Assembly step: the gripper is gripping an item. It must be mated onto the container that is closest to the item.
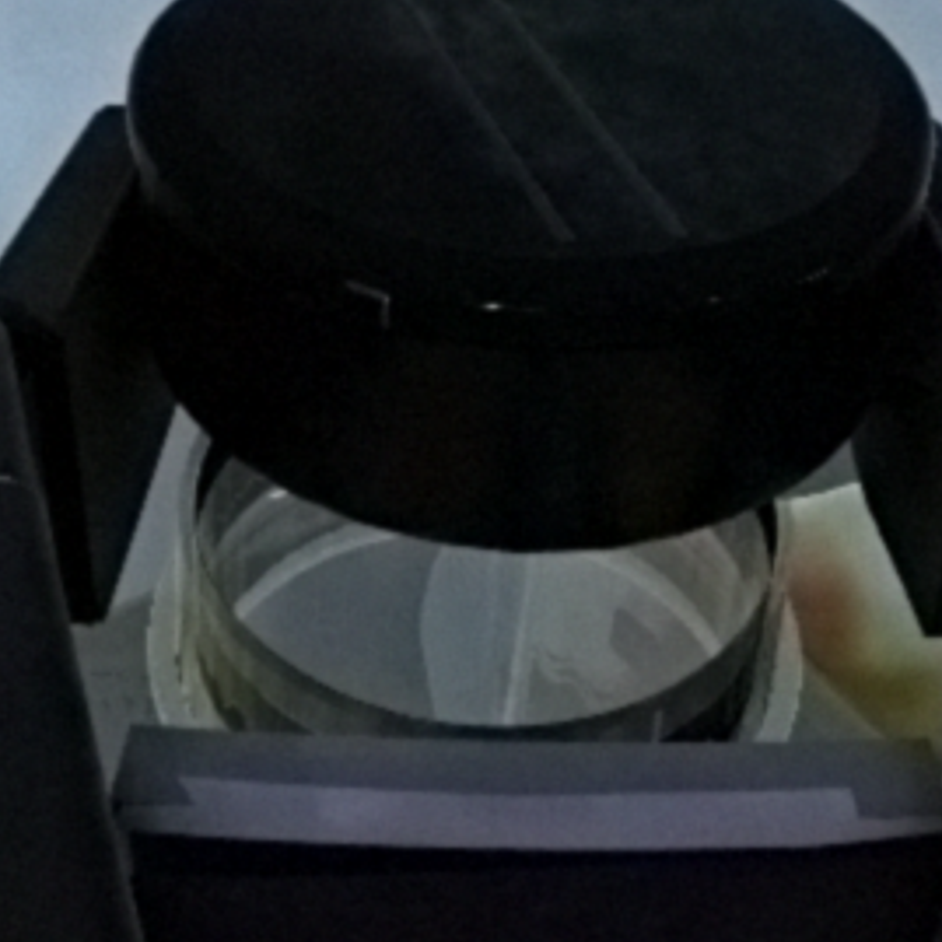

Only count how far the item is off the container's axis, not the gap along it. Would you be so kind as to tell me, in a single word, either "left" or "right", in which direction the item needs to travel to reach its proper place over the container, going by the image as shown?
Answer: left
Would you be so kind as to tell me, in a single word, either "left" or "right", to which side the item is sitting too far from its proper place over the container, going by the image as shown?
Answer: right
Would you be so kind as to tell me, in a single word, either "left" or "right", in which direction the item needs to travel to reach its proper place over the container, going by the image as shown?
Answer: left
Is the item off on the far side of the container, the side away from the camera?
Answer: Yes
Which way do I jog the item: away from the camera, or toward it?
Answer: toward
